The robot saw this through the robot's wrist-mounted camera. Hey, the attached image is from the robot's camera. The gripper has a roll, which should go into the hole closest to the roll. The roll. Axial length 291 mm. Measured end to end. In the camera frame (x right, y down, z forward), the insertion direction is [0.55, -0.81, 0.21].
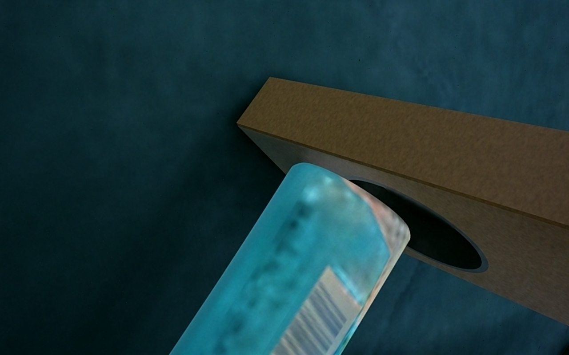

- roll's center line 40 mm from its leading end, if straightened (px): (287, 301)
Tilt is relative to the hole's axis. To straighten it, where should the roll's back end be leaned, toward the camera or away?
It should be leaned toward the camera.
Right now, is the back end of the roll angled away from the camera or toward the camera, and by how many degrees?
Away from the camera, 4 degrees
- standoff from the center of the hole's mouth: 2.0 mm
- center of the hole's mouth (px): (407, 225)
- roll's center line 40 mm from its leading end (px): (288, 302)
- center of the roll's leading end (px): (353, 198)
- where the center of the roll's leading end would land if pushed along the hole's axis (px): (357, 193)
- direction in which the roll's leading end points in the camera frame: [0.54, -0.83, 0.14]
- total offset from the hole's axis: 19.6 mm
